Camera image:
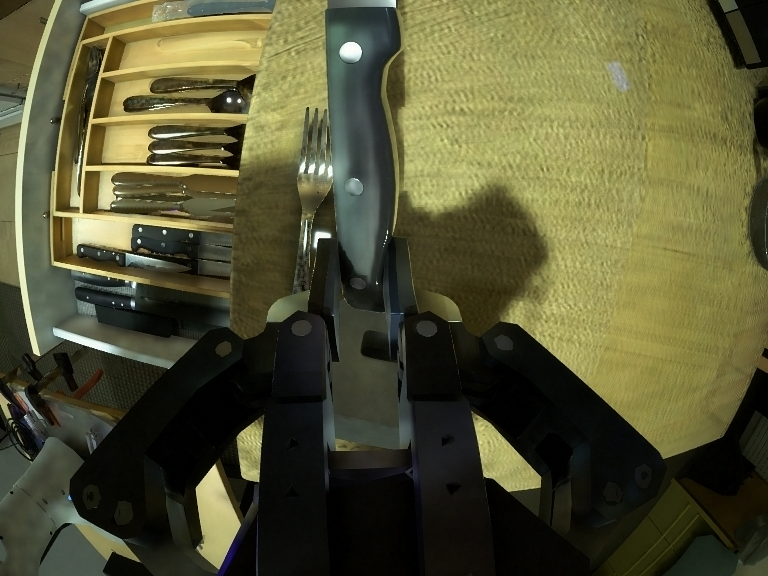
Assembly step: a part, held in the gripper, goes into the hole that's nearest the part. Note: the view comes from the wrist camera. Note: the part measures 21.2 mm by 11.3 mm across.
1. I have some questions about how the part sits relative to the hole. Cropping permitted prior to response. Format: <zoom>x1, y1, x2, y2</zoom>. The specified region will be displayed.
<zoom>190, 120, 560, 490</zoom>
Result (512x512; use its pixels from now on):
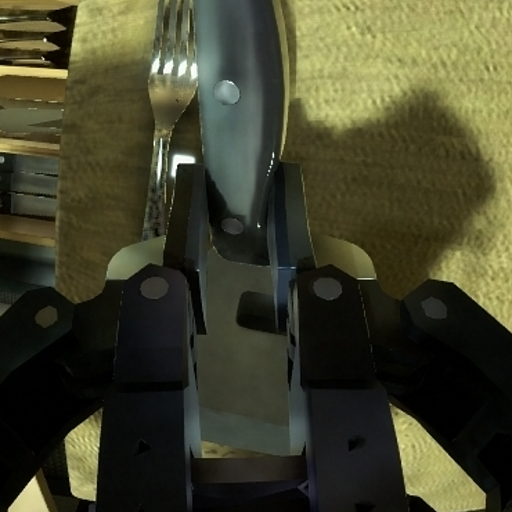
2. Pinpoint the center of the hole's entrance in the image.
x=273, y=314
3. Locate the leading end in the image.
x=250, y=254
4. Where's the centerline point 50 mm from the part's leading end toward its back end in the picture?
x=247, y=104
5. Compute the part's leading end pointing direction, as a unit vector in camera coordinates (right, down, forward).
[-0.01, 0.71, 0.70]
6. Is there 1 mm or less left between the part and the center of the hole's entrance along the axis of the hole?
No
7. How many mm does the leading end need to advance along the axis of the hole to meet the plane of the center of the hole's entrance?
31.1 mm
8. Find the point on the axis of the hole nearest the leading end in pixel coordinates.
x=289, y=262
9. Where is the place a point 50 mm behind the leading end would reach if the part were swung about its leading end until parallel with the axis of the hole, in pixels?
x=276, y=116
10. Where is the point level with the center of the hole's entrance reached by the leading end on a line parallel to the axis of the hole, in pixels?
x=240, y=308
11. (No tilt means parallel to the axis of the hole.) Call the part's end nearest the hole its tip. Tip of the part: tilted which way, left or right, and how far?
8.4° to the right
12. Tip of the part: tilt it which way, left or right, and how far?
8.4° to the left
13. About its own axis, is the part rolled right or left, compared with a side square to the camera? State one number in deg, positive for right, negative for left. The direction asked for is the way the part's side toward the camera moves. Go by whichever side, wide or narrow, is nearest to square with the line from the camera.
-13.1
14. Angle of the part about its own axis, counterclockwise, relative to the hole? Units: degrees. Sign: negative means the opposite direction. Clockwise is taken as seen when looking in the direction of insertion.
-2.3
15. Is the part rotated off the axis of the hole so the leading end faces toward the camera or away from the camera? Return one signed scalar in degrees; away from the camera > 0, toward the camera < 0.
-3.6
